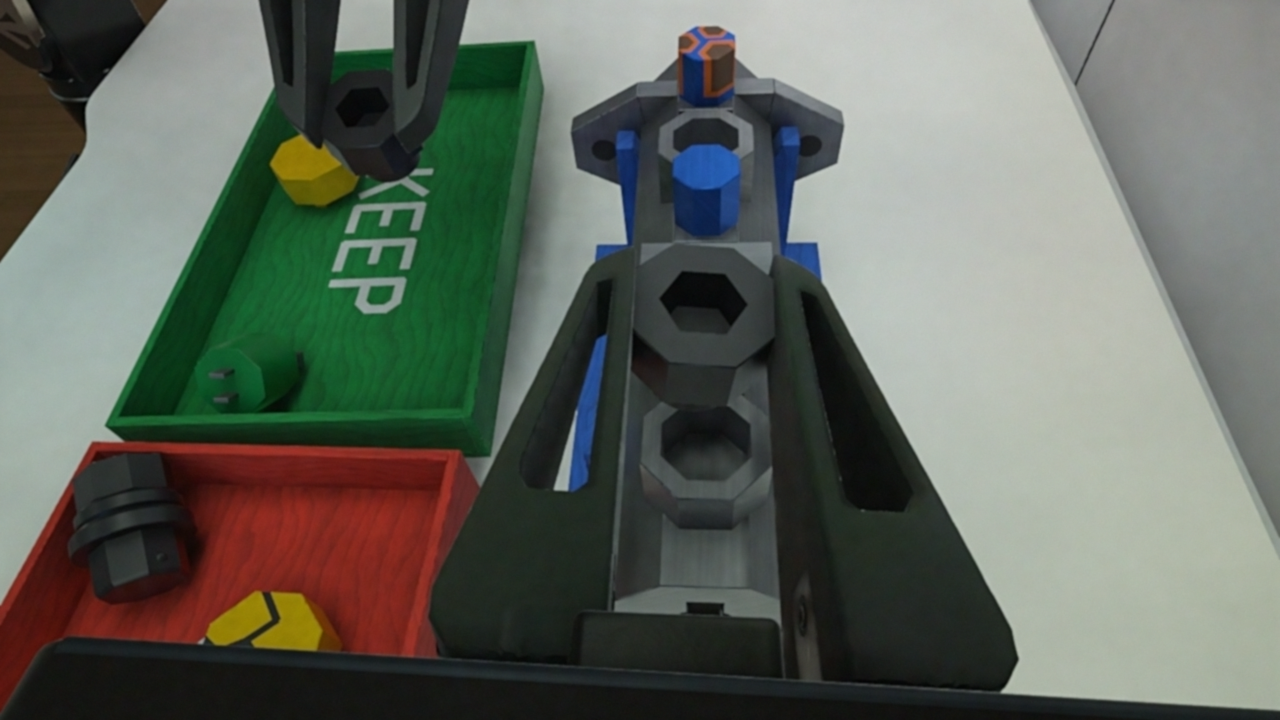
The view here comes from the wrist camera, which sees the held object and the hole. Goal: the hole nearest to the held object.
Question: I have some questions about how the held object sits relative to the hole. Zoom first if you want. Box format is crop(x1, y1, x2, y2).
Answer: crop(500, 270, 800, 570)
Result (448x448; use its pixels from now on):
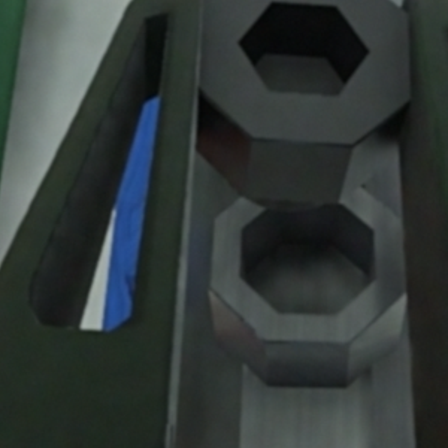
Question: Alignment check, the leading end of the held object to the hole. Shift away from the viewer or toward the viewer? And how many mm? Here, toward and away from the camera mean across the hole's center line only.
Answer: Toward, 4 mm
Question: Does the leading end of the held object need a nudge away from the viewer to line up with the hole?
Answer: No
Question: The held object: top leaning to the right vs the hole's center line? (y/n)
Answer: Yes
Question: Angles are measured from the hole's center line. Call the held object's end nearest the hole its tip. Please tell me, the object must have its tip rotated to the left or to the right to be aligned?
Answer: To the right.
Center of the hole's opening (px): (307, 253)
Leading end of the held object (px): (284, 154)
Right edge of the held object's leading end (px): (352, 157)
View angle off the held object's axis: 34 degrees
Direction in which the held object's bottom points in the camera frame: [-0.04, 0.56, 0.83]
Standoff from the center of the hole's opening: 18 mm
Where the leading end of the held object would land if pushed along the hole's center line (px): (286, 227)
